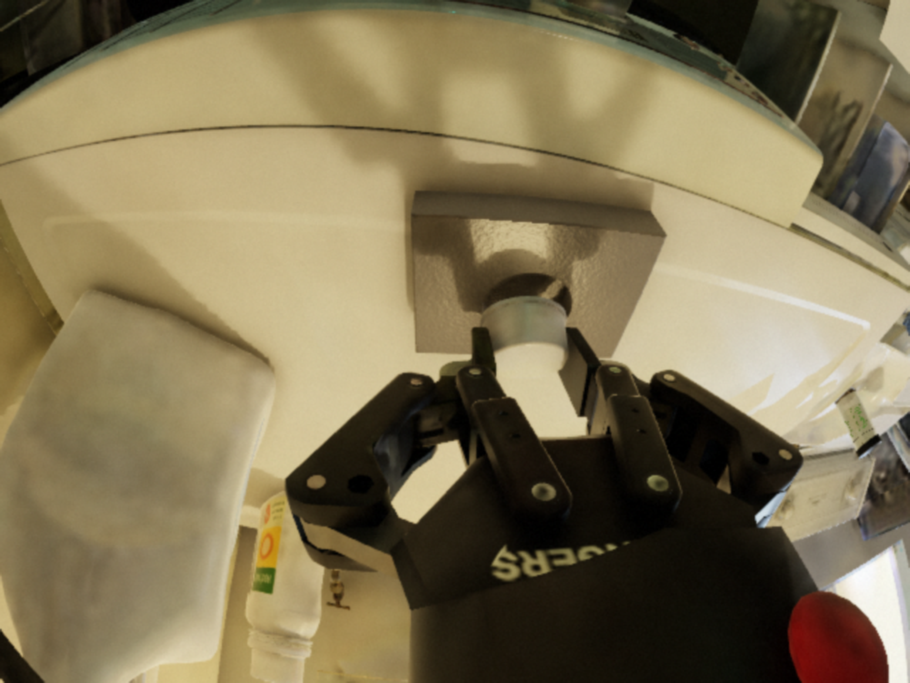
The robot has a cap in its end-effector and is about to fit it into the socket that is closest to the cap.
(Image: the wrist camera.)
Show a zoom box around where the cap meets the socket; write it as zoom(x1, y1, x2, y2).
zoom(450, 210, 650, 410)
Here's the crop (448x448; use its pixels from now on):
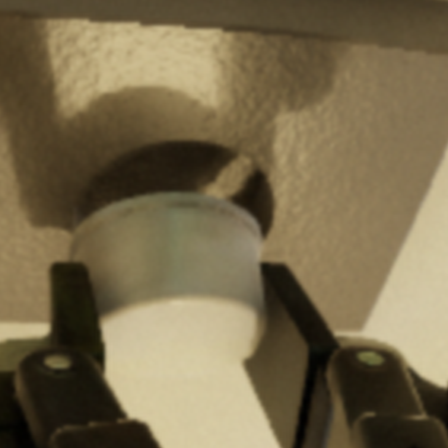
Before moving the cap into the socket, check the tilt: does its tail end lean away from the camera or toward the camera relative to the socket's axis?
Away
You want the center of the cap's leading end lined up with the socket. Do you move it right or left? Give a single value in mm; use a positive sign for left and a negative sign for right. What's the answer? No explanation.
-2.8
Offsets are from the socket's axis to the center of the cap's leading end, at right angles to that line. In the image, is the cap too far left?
Yes
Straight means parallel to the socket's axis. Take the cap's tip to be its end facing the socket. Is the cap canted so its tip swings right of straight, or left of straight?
Right
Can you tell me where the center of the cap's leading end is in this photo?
[164, 247]
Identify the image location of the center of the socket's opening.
[175, 219]
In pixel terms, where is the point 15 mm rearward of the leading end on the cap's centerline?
[171, 317]
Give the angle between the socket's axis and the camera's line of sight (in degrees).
44.4
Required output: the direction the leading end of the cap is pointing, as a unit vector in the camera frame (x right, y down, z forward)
[0.00, -0.88, 0.48]
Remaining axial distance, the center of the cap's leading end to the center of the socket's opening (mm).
6.7 mm
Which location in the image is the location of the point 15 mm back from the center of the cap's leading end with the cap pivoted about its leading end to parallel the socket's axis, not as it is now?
[173, 306]
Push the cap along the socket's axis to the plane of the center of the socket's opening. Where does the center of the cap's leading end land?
[161, 222]
